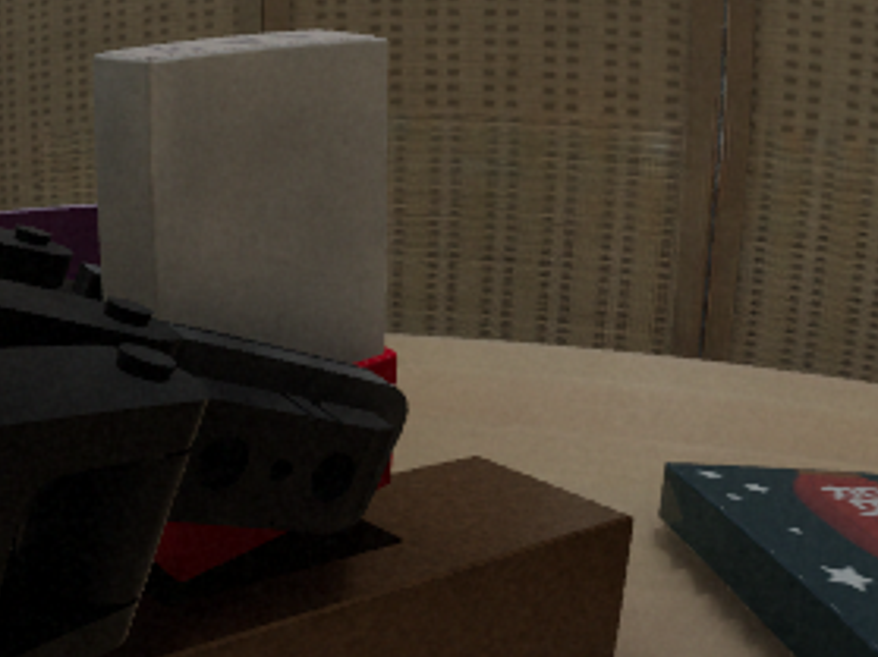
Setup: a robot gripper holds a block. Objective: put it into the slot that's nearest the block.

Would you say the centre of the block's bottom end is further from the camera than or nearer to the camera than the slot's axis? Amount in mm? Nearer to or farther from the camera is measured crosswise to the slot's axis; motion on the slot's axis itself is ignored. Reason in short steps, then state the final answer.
Leading end at (256, 503), slot at (259, 549)
Gap along the axis ≈ 6.9 mm
Pushed straight in, it lands at (258, 546)
Its miss has a component of 2.8 px further from the camera
Scale that way ≈ 2.63 px/mm
Offset = 2.8 / 2.63 = 1.1 mm
So: 1.1 mm further
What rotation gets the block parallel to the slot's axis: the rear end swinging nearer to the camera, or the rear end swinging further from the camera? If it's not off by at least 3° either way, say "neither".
Further
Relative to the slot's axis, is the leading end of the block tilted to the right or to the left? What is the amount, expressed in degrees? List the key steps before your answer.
Leading end at (256, 503)
50 mm back along its center line: (246, 163)
If it were straight, that would be at (252, 153)
The difference has a component of 5.7 px to the left
At about 7.91 px/mm, that's 5.7 / 7.91 = 0.7 mm
Its rear end leans asin(0.7 / 50) = 1° that way, so its leading end points to the right
So: 1° right
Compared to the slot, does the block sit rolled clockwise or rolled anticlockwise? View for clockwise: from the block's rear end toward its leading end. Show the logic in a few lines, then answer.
Across its leading end, its midline runs from (145, 554) to (355, 459)
Matched to the slot, that would run from (138, 547) to (363, 465)
So it's rolled about 6° anticlockwise
So: Anticlockwise
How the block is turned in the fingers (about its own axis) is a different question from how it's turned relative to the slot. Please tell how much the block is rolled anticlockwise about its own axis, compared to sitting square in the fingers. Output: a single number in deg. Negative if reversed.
7
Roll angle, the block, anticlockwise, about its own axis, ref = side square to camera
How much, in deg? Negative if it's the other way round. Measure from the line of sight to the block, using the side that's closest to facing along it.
35
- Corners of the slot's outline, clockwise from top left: (110, 558), (334, 504), (406, 541), (164, 608)
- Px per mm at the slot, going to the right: 6.8
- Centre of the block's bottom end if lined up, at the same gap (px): (258, 505)
